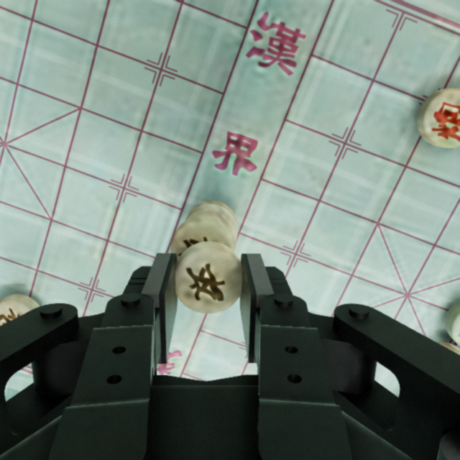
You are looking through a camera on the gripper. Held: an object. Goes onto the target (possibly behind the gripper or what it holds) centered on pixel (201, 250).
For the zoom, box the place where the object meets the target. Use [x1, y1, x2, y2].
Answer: [140, 190, 290, 340]
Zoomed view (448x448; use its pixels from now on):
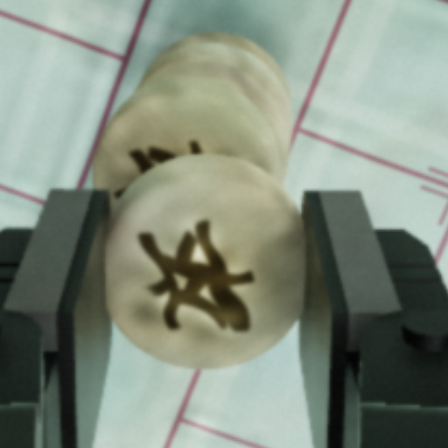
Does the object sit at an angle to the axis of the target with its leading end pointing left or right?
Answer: Left
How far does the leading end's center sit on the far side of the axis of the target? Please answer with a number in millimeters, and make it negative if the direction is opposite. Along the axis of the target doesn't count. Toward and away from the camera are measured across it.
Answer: 2
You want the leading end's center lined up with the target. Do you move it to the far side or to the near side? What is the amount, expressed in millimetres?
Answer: 2 mm to the near side
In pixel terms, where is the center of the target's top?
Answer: (182,182)
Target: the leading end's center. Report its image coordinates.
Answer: (205,245)
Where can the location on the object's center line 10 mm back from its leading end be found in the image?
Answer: (205,278)
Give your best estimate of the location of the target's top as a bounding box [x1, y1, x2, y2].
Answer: [90, 92, 275, 267]
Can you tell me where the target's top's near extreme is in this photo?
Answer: (209,96)
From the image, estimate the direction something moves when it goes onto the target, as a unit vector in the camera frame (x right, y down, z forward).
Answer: [0.05, -0.28, 0.96]
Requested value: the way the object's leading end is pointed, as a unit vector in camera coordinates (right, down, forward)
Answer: [-0.04, -0.30, 0.95]
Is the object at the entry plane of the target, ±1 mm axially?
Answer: No
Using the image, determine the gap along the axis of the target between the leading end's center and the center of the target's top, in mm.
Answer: 14
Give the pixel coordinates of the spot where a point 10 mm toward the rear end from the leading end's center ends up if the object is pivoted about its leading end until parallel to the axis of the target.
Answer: (197,277)
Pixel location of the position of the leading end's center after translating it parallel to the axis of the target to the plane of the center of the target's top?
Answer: (216,207)
